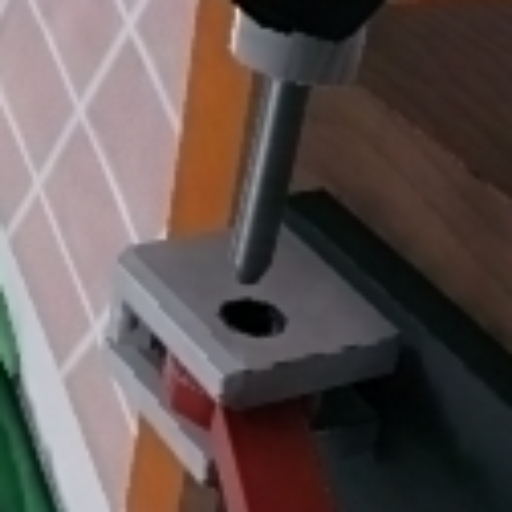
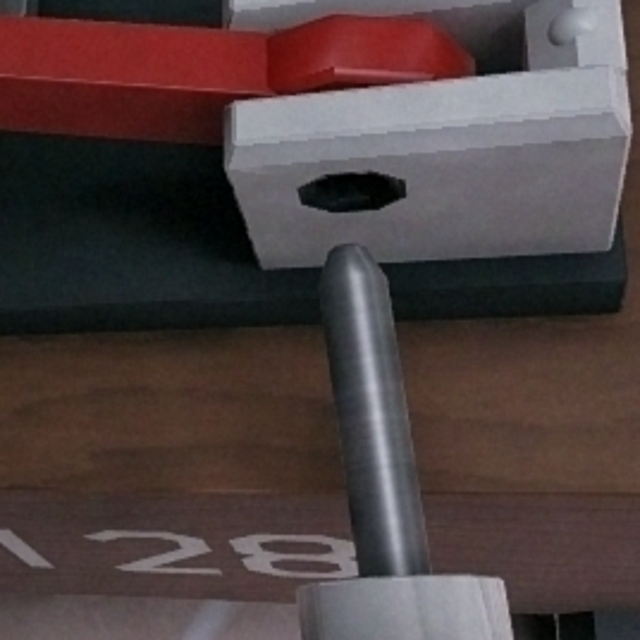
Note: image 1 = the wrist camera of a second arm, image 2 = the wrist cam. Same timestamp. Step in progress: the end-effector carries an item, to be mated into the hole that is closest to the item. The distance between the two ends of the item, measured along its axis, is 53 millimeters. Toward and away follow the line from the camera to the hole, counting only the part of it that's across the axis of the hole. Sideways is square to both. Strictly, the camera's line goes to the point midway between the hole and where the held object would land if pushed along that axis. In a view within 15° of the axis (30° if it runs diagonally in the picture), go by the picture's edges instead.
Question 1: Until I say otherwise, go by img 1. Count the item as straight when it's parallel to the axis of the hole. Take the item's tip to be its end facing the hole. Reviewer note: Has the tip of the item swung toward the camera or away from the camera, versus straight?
The tip has swung 8° toward the camera.
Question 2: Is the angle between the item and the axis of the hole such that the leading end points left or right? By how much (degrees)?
2° left
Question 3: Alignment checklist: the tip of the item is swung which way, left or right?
left
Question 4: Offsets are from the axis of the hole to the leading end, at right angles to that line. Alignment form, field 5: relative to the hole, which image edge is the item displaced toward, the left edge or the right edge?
Left edge
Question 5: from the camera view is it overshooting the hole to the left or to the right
to the left
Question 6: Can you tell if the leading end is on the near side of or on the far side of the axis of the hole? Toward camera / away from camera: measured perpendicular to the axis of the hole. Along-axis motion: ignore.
near side
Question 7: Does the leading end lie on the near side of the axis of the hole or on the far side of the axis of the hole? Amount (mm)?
1.7 mm to the near side
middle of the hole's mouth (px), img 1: (252, 318)
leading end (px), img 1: (245, 281)
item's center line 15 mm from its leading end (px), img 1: (272, 160)
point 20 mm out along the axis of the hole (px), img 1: (280, 168)
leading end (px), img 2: (346, 246)
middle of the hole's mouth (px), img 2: (351, 192)
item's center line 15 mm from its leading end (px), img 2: (374, 434)
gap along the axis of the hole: 5.7 mm
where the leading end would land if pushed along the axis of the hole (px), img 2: (344, 180)
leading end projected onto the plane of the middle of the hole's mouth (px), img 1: (237, 323)
